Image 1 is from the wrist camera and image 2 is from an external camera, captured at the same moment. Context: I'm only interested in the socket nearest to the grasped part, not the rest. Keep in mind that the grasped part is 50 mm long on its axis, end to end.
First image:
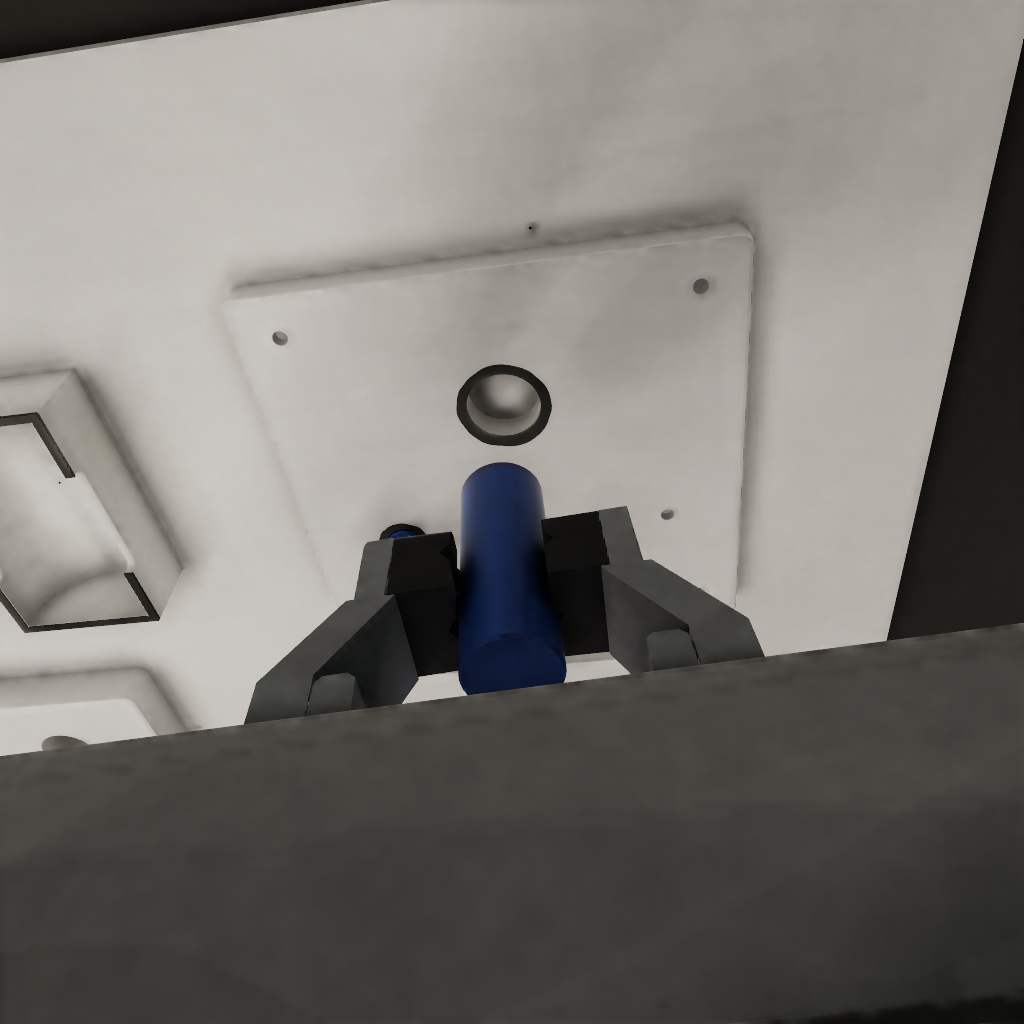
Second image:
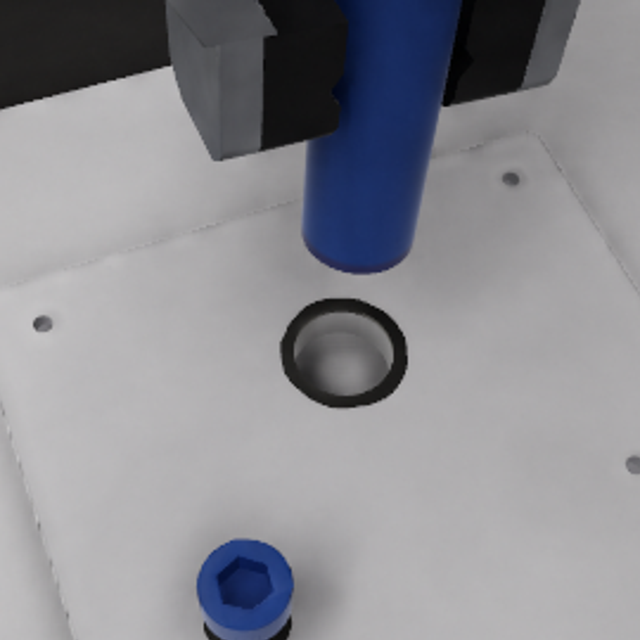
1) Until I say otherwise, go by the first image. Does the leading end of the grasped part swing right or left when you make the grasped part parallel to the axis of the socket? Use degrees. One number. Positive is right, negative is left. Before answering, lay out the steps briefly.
Leading end at (501, 495)
30 mm back along its center line: (507, 592)
If it were straight, that would be at (498, 605)
The difference has a component of 8.3 px right
At about 5.89 px/mm, that's 8.3 / 5.89 = 1.4 mm
Its tail end leans asin(1.4 / 30) = 3° that way, so its leading end points left
=> 3
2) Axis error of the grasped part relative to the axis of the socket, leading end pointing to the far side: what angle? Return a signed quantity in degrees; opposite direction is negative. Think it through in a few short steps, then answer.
Leading end at (501, 495)
30 mm back along its center line: (507, 592)
If it were straight, that would be at (498, 605)
The difference has a component of 12.7 px to the near side
At about 4.13 px/mm, that's 12.7 / 4.13 = 3.1 mm
Its tail end leans asin(3.1 / 30) = 6° that way, so its leading end points to the far side
=> 6
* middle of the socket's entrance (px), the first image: (503, 406)
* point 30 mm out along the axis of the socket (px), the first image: (501, 487)
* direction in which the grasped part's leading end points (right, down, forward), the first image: [-0.04, -0.56, 0.83]
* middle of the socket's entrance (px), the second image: (343, 351)
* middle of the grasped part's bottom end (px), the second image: (357, 233)
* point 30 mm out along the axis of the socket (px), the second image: (355, 247)
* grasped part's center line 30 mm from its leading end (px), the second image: (380, 56)
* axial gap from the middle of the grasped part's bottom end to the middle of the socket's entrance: 33.1 mm
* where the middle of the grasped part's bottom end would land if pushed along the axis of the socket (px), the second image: (343, 350)
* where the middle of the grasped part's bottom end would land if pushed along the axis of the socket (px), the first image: (504, 406)
